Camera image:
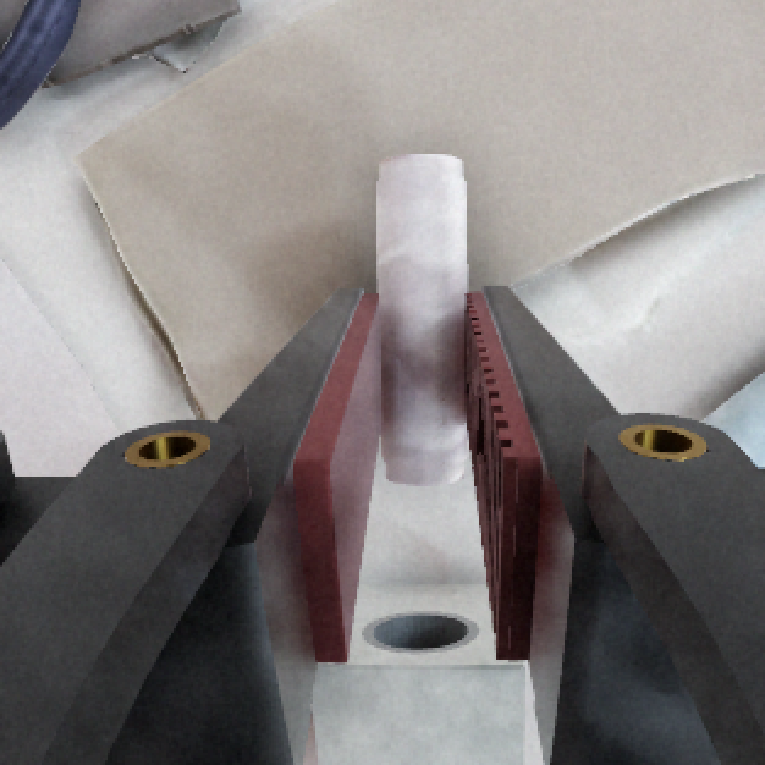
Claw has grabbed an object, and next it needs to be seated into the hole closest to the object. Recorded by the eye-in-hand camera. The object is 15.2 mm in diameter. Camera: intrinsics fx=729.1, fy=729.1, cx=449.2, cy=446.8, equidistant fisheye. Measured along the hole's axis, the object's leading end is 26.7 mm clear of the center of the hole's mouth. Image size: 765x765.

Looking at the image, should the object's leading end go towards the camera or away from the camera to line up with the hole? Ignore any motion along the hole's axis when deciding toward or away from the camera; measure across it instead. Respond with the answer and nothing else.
Towards

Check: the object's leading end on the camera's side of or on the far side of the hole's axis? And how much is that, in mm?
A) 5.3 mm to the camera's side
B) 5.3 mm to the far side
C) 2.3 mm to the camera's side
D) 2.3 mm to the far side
B

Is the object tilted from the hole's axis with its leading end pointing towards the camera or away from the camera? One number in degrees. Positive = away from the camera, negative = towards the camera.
4

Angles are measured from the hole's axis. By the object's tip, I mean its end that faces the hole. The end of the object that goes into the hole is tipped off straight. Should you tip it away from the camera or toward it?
toward
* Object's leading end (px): [425, 476]
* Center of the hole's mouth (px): [420, 631]
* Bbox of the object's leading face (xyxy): [385, 468, 464, 486]
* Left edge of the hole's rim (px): [372, 632]
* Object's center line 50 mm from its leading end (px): [421, 188]
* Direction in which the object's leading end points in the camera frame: [0.01, 0.98, 0.19]
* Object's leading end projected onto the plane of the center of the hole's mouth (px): [429, 620]
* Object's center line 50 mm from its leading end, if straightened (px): [418, 192]
